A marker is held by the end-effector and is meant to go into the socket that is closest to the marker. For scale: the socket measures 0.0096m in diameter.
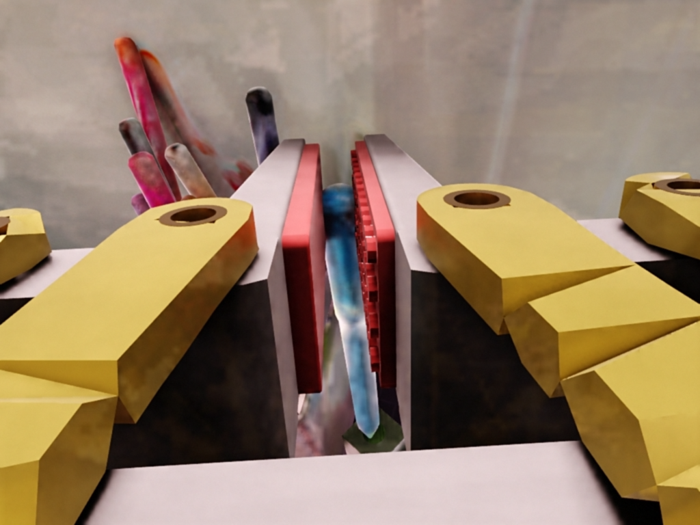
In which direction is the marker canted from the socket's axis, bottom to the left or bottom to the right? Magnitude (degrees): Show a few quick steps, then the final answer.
Bottom at [370, 436]
50 mm back along its center line: [362, 377]
If it were straight, that would be at [361, 379]
The difference has a component of 1.5 px to the right
At about 3.06 px/mm, that's 1.5 / 3.06 = 0.5 mm
Its tail end leans asin(0.5 / 50) = 1° that way, so its bottom points to the left
Answer: Left, 1°
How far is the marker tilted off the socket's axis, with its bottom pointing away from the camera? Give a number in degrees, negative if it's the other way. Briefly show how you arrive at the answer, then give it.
Bottom at [370, 436]
50 mm back along its center line: [362, 377]
If it were straight, that would be at [361, 379]
The difference has a component of 2.8 px further from the camera
At about 2.8 px/mm, that's 2.8 / 2.8 = 1.0 mm
Its tail end leans asin(1.0 / 50) = 1° that way, so its bottom points nearer to the camera
Answer: -1
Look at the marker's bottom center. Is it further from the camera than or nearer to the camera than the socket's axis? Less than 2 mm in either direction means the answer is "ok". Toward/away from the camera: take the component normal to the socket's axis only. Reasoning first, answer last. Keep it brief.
Bottom at [370, 436], socket at [373, 432]
Gap along the axis ≈ 7.1 mm
Pushed straight in, it lands at [371, 442]
Its miss has a component of 9.9 px nearer to the camera
Scale that way ≈ 2.39 px/mm
Offset = 9.9 / 2.39 = 4.1 mm
Answer: Nearer
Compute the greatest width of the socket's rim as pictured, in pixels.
23 px
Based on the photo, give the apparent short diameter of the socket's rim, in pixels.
22 px
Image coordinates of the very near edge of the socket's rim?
[375, 443]
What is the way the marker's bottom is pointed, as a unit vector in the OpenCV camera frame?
[0.08, 0.65, 0.76]
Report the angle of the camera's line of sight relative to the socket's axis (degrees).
21°
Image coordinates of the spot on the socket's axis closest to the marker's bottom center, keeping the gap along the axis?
[373, 425]
